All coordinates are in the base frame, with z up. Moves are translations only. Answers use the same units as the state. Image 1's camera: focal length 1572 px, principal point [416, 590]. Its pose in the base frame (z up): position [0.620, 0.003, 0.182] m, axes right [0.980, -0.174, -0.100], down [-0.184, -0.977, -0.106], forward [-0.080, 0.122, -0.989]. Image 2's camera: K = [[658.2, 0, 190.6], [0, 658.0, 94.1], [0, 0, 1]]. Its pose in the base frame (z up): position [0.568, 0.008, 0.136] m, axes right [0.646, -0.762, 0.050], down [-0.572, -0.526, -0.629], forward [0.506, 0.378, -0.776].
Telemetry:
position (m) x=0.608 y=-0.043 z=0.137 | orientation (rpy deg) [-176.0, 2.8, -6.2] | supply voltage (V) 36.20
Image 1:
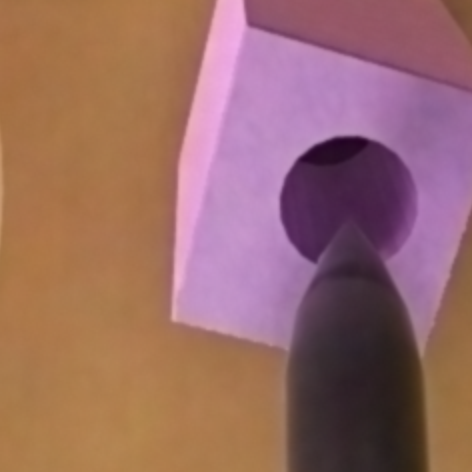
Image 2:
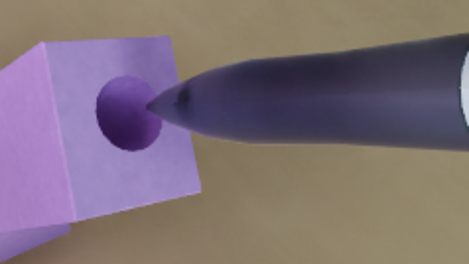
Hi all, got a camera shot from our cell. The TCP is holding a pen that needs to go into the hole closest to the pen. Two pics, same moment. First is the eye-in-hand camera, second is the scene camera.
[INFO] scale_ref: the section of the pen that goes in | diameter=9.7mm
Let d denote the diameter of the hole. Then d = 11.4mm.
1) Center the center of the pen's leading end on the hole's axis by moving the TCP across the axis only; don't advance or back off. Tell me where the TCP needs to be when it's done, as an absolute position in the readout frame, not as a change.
x=0.608 y=-0.043 z=0.137
